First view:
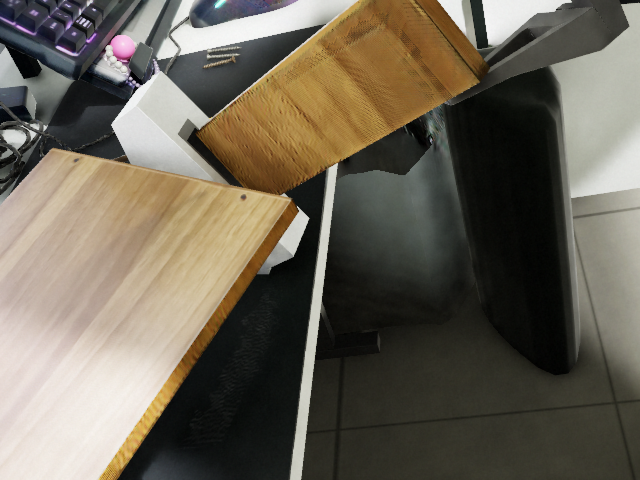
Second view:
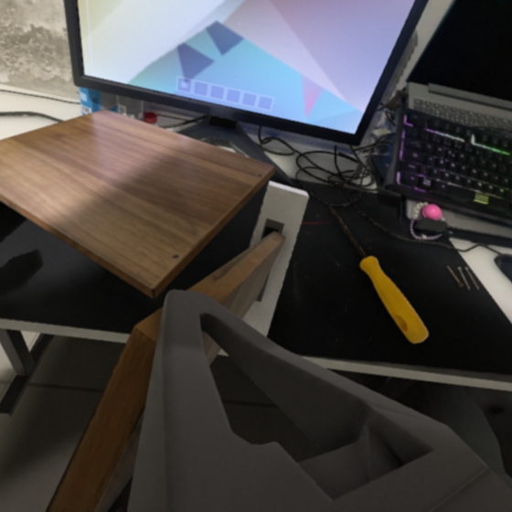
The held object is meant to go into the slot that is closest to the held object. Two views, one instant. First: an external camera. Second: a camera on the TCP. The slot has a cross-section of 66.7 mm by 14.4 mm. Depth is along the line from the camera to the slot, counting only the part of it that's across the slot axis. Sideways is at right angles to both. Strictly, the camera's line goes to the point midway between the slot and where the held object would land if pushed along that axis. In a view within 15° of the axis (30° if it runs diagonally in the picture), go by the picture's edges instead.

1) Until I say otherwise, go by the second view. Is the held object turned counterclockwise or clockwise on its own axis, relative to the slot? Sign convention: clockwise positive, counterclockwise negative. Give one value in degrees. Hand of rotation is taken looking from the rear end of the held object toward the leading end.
9
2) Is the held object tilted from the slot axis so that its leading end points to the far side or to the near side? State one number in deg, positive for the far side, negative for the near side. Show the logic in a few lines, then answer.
Leading end at [265, 264]
50 mm back along its center line: [251, 279]
If it were straight, that would be at [262, 291]
The difference has a component of 9.2 px to the near side
At about 1.24 px/mm, that's 9.2 / 1.24 = 7.4 mm
Its rear end leans asin(7.4 / 50) = 9° that way, so its leading end points to the far side
So: 9
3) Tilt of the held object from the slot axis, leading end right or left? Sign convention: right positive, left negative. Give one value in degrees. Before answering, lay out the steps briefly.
Leading end at [265, 264]
50 mm back along its center line: [251, 279]
If it were straight, that would be at [262, 291]
The difference has a component of 12.2 px left
At about 1.29 px/mm, that's 12.2 / 1.29 = 9.5 mm
Its rear end leans asin(9.5 / 50) = 11° that way, so its leading end points right
So: 11
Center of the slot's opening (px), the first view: [226, 168]
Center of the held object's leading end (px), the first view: [233, 164]
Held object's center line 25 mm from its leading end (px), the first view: [252, 152]
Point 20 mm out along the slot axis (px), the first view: [246, 156]
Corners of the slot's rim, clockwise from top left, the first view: [195, 127], [263, 194], [257, 208], [186, 140]
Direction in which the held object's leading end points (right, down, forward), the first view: [-0.56, 0.25, 0.79]
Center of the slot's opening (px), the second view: [263, 260]
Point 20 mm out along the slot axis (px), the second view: [262, 269]
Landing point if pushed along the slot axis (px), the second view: [265, 262]
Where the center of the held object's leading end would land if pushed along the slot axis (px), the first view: [228, 167]
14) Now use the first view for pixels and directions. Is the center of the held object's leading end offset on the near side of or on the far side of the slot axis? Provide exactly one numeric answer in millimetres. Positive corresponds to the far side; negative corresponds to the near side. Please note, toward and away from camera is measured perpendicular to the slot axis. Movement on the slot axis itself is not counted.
2.4
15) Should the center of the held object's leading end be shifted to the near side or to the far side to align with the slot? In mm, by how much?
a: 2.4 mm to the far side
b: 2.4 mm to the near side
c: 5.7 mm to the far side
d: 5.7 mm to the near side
b
